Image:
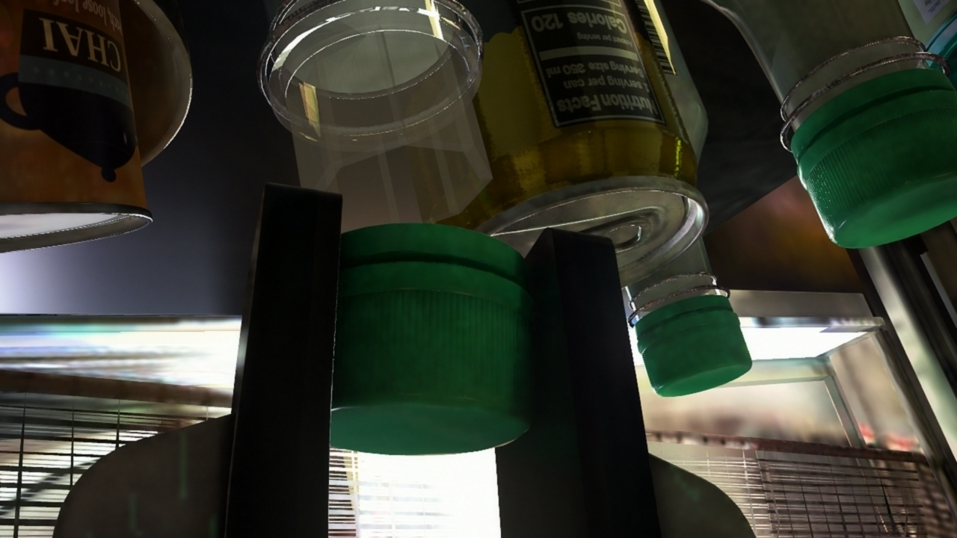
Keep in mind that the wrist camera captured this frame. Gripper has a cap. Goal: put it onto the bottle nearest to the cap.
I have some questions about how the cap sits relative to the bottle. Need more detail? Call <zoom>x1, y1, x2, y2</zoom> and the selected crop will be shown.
<zoom>120, 60, 580, 520</zoom>
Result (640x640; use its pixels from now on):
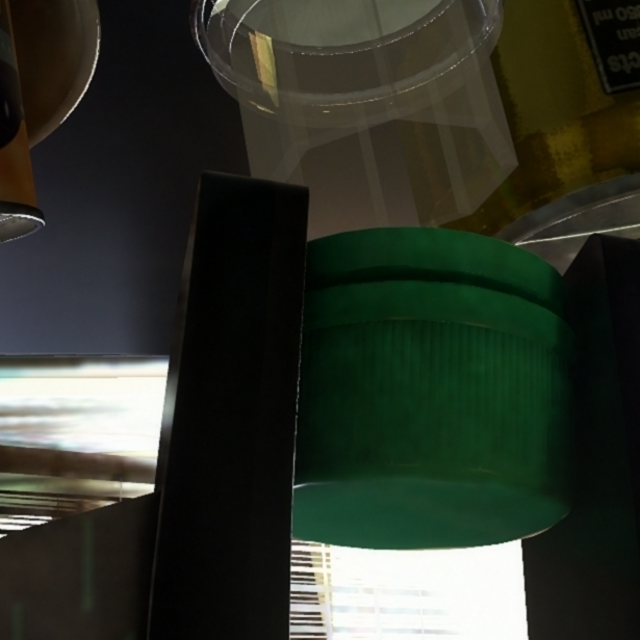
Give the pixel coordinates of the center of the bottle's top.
(390, 182)
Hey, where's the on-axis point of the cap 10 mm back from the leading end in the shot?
(411, 414)
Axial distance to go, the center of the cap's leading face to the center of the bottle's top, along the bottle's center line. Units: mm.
8 mm
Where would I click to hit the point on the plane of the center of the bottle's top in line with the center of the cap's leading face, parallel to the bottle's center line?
(395, 213)
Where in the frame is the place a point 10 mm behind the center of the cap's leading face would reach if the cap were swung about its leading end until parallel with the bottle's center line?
(439, 412)
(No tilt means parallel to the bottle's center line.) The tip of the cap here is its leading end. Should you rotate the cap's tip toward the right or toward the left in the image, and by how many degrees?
Toward the left, 12°
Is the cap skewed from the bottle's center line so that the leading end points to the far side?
yes
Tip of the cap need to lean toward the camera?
Yes
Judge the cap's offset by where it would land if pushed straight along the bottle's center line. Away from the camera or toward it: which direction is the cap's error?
Away from the camera.
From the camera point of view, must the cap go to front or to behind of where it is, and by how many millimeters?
To front, 5 mm
